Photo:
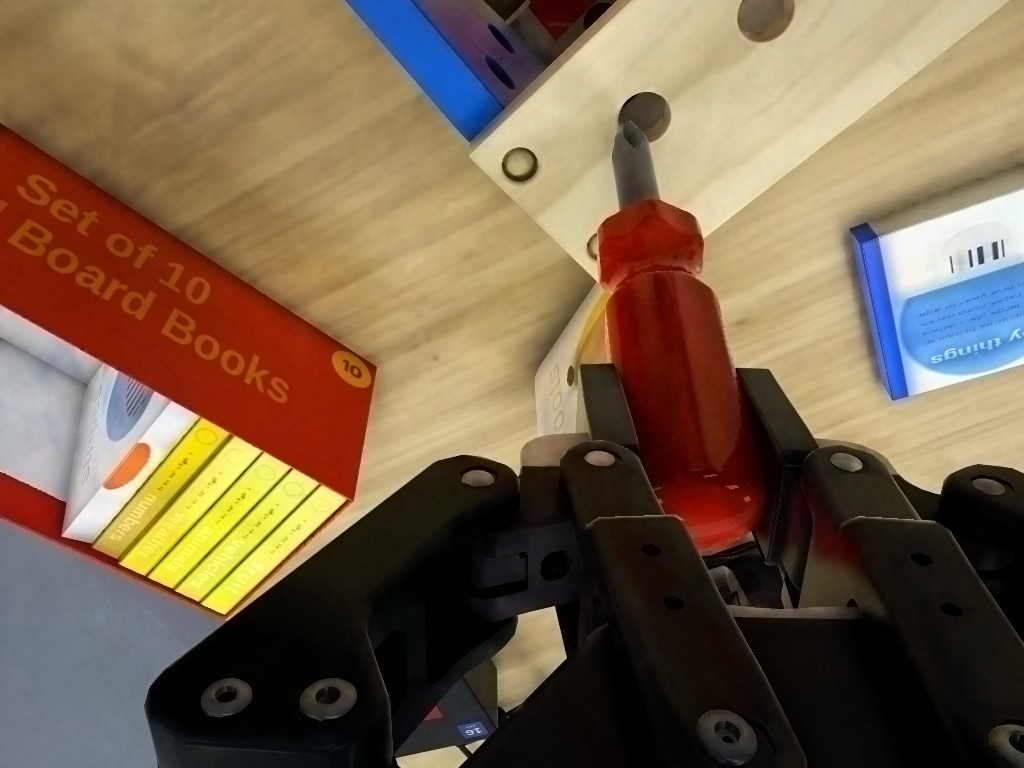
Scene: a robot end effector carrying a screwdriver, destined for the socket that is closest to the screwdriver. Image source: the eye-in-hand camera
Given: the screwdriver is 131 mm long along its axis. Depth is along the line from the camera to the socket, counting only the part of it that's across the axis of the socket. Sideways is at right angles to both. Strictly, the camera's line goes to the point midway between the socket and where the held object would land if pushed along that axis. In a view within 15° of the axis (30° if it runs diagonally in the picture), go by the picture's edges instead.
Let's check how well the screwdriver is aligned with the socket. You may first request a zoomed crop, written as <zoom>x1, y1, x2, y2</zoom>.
<zoom>540, 40, 710, 210</zoom>
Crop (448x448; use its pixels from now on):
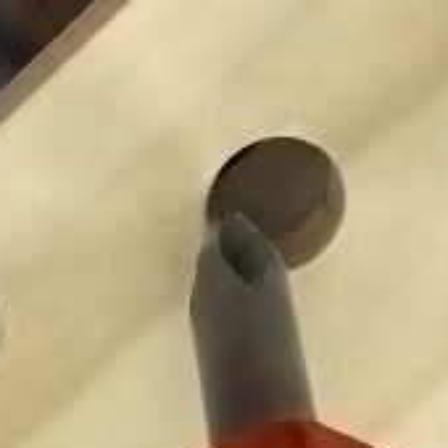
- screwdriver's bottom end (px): (226, 227)
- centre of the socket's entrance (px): (275, 206)
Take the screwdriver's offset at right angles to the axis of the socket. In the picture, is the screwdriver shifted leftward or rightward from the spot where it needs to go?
It's shifted leftward.
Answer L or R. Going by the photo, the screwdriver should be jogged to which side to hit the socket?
R
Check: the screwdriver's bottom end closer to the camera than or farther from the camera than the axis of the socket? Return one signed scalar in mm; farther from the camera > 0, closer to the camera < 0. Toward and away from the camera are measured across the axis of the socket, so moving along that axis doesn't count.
-3
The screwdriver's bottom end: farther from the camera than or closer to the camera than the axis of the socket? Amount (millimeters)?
closer, 3 mm
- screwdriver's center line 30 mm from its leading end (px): (255, 389)
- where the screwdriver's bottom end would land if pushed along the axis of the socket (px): (219, 205)
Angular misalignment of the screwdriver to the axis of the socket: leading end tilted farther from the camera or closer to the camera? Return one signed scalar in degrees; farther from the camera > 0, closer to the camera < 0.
-8
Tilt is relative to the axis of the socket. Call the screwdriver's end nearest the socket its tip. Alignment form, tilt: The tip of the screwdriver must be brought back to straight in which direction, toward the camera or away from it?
The tip must be brought back 8° away from the camera.
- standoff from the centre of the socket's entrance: 6 mm
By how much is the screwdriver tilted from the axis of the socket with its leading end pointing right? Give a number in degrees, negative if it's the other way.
5
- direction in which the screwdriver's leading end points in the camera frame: [0.00, -0.72, 0.69]
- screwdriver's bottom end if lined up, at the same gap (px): (284, 228)
